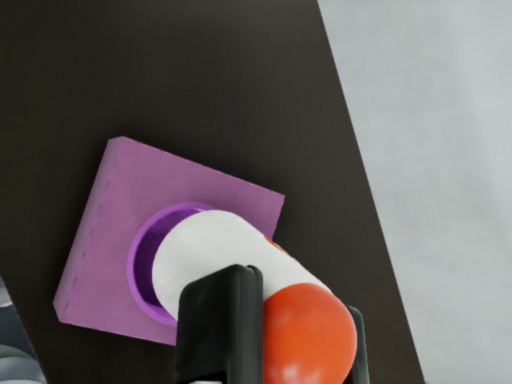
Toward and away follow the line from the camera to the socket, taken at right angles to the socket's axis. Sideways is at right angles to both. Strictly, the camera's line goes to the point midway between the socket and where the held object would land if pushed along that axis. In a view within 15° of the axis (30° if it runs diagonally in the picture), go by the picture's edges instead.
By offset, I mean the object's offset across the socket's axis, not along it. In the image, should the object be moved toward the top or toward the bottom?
Bottom
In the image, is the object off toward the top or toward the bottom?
Top
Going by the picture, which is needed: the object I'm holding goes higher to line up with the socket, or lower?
lower
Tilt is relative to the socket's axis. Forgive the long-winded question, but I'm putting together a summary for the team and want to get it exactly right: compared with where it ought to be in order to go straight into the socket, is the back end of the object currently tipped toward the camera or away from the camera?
Away
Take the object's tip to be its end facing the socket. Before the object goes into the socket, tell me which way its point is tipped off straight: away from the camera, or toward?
Toward
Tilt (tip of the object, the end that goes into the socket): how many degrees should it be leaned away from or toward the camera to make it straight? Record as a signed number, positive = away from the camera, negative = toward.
12.8°
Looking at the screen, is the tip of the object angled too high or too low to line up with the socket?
Too high
